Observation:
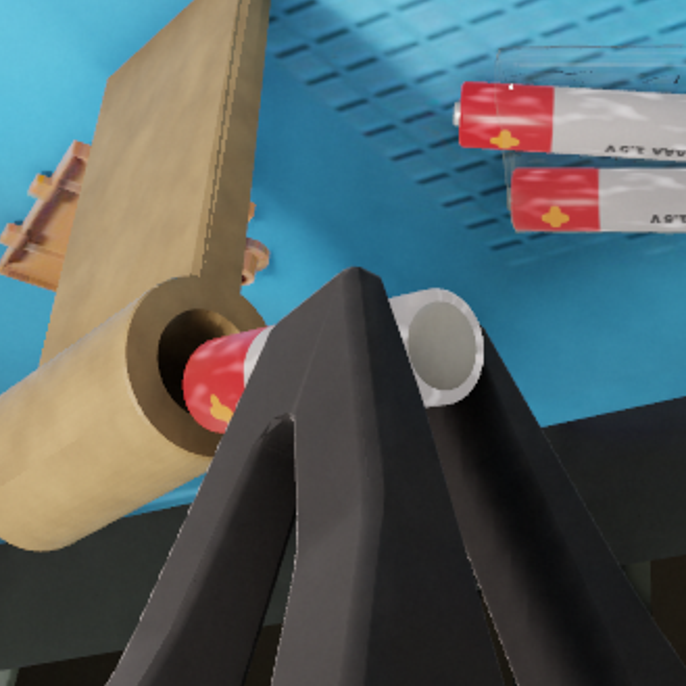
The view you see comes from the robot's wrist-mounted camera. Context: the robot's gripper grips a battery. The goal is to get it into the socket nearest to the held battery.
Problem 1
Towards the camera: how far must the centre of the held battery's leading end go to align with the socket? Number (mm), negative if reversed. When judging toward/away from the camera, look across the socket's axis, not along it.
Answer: -3
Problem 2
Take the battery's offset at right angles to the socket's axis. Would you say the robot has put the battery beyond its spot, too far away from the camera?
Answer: No
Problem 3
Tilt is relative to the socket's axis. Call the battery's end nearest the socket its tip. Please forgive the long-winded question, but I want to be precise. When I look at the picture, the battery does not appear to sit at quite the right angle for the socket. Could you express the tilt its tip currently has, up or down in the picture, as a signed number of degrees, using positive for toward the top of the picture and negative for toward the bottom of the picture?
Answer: +9°
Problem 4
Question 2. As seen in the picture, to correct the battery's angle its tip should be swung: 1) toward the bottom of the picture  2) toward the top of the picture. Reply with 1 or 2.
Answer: 1
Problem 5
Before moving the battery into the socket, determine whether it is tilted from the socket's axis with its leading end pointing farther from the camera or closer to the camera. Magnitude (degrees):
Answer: Farther, 10 degrees
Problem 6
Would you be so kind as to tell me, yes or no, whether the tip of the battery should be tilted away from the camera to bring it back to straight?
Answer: No
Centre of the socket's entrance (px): (206, 363)
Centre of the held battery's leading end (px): (217, 385)
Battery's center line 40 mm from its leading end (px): (418, 349)
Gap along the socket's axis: 3 mm
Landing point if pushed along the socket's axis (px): (202, 394)
